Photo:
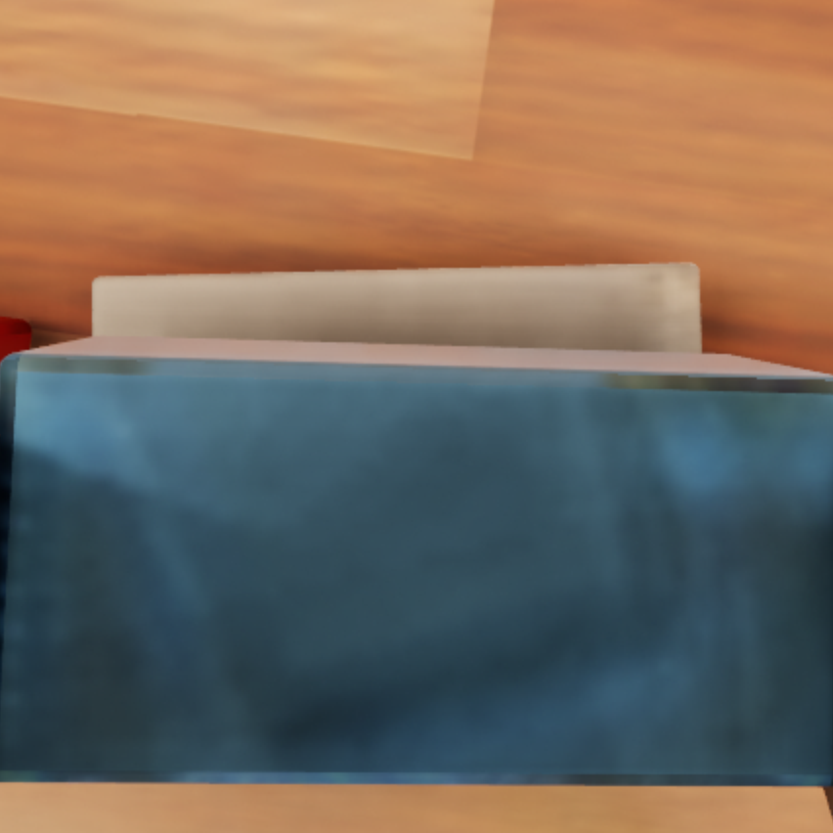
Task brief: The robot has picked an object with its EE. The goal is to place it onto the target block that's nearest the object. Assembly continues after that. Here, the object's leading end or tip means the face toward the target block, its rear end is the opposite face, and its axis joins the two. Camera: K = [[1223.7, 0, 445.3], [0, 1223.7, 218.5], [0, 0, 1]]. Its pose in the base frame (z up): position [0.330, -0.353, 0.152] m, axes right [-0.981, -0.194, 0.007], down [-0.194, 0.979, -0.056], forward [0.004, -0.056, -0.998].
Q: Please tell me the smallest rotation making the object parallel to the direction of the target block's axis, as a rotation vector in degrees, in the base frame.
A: [0, 4, 0]

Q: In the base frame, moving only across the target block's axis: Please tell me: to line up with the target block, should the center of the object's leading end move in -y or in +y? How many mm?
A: -y, 6.3 mm

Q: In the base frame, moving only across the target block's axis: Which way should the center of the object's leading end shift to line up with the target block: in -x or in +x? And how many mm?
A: +x, 2.8 mm

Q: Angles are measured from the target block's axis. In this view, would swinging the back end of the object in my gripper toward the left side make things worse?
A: No

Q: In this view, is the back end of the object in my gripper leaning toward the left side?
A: No

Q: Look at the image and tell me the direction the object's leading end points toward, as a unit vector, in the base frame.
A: [0.06, 0.01, -1.00]

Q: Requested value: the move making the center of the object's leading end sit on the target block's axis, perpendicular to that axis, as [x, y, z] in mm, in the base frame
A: [2.8, -6.3, 0.0]

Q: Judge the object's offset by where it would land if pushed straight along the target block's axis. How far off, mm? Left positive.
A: -1.6 mm

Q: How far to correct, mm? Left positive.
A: 1.6 mm

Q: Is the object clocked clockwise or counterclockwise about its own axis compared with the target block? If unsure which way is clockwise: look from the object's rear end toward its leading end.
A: Clockwise

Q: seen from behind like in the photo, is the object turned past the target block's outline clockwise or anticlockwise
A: clockwise

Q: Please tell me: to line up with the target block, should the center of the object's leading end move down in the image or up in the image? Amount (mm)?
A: Up, 6.7 mm

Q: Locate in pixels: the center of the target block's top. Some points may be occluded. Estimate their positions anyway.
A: (398, 417)

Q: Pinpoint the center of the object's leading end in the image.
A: (412, 500)

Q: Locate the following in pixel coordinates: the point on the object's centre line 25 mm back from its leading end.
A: (427, 562)

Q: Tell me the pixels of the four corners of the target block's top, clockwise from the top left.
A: (86, 273), (703, 259), (714, 562), (88, 577)

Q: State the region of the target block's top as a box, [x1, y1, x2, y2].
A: [86, 259, 714, 577]

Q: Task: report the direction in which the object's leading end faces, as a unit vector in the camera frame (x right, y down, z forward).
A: [-0.07, 0.05, 1.00]

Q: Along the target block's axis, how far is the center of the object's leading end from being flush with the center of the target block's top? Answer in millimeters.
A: Unclear from nearly end-on: probably 1 to 14 mm. A side view would help.

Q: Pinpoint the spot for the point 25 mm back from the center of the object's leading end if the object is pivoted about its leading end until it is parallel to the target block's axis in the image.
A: (405, 560)

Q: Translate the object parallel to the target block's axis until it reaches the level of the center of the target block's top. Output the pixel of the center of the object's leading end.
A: (414, 485)
